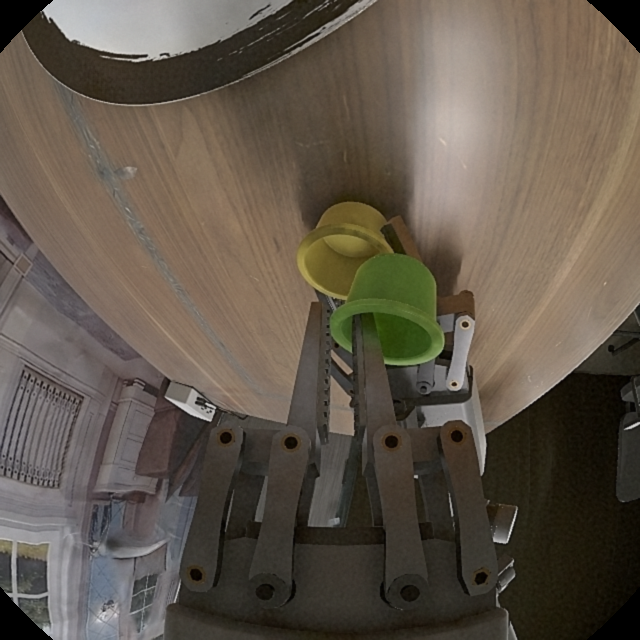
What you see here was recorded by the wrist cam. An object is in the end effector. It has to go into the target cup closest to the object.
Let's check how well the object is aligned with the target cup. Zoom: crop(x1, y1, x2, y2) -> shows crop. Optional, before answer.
crop(240, 110, 530, 400)
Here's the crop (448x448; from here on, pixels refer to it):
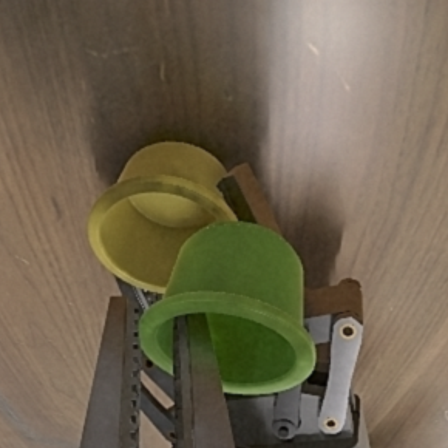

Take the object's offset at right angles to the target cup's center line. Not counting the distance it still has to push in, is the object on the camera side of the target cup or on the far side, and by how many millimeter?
On the camera side, 7 mm.

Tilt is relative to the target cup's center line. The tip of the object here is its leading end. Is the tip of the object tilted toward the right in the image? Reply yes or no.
yes

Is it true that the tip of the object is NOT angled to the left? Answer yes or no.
yes

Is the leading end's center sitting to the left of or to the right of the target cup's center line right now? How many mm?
27 mm right

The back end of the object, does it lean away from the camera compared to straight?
Yes

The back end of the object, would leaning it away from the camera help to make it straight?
No

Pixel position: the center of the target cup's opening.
x=162, y=244

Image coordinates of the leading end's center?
x=241, y=261

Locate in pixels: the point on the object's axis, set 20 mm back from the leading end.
x=232, y=313

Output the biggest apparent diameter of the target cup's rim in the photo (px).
130

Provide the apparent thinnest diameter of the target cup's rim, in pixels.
91

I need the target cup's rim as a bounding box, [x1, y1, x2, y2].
[100, 193, 228, 287]

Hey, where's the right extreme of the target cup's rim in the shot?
x=228, y=254

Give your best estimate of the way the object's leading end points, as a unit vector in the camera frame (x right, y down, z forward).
[0.28, -0.83, 0.48]

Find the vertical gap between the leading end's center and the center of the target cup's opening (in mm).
9

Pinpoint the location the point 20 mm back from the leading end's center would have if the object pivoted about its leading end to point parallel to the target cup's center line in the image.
x=238, y=311

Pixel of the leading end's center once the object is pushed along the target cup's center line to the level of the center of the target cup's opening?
x=242, y=241
